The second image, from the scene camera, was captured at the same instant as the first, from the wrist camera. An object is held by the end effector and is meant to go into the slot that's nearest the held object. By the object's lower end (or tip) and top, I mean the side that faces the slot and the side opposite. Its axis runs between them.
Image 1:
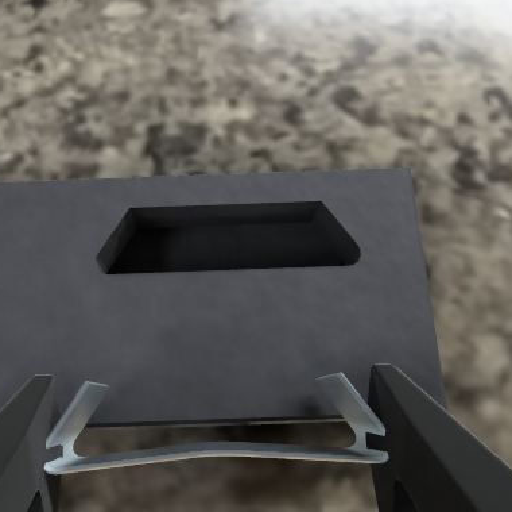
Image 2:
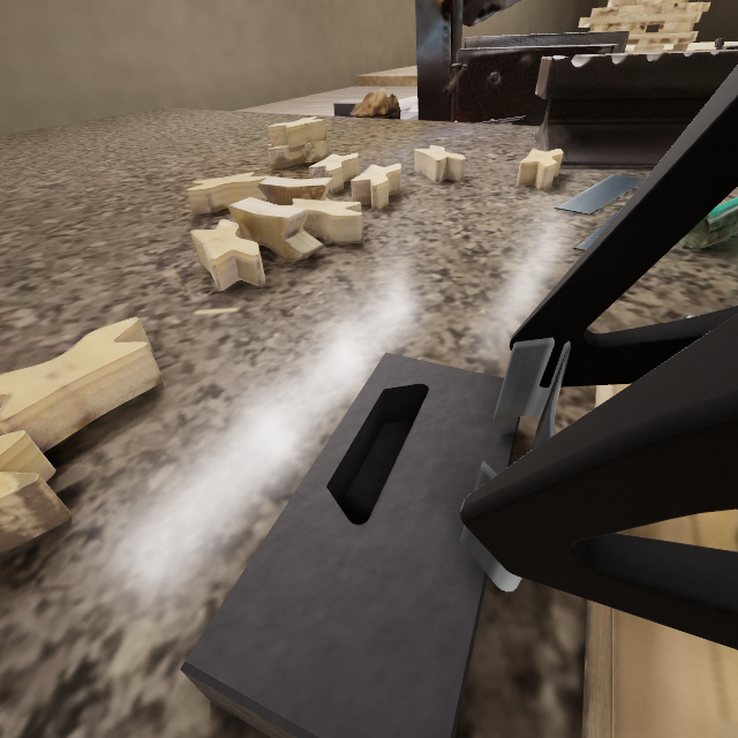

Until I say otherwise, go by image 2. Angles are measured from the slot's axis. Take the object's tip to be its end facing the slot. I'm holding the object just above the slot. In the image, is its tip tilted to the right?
No
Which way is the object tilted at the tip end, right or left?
Left
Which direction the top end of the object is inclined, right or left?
It is inclined to the right.
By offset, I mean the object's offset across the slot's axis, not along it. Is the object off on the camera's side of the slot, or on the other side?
the camera's side
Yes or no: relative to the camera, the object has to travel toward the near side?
No
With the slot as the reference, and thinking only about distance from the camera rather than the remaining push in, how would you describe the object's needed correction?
Further from the camera
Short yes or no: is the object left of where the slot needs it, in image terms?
No
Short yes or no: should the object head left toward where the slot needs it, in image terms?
Yes
